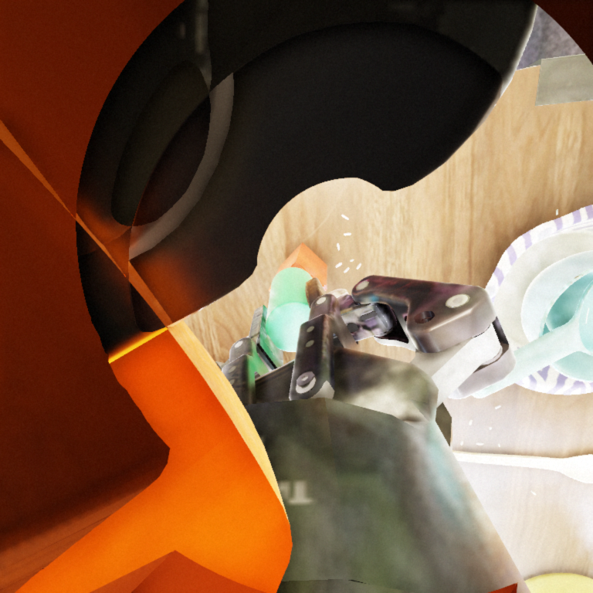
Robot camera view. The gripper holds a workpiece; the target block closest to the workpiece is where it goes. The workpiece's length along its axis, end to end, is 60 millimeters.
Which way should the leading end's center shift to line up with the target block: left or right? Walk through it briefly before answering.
Leading end at (292, 287), target block at (297, 290)
Gap along the axis ≈ 3.9 mm
Pushed straight on, it lands at (293, 285)
Its miss has a component of 5.0 px left
Scale that way ≈ 1.47 px/mm
Offset = 5.0 / 1.47 = 3.4 mm
Final answer: right
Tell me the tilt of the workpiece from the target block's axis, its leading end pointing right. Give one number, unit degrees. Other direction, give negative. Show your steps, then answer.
Leading end at (292, 287)
50 mm back along its center line: (294, 321)
If it were straight, that would be at (283, 318)
The difference has a component of 11.4 px right
At about 1.89 px/mm, that's 11.4 / 1.89 = 6.0 mm
Its rear end leans asin(6.0 / 50) = 7° that way, so its leading end points left
Final answer: -7
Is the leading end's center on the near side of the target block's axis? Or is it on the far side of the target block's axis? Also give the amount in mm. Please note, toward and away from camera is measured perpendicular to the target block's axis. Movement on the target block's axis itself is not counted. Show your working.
Leading end at (292, 287), target block at (297, 290)
Gap along the axis ≈ 3.9 mm
Pushed straight on, it lands at (293, 285)
Its miss has a component of 3.6 px to the near side
Scale that way ≈ 1.39 px/mm
Offset = 3.6 / 1.39 = 2.6 mm
Final answer: 2.6 mm to the near side
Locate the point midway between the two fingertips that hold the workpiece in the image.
(292, 306)
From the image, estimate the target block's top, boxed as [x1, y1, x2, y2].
[267, 261, 327, 317]
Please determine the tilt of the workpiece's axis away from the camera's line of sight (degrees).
21
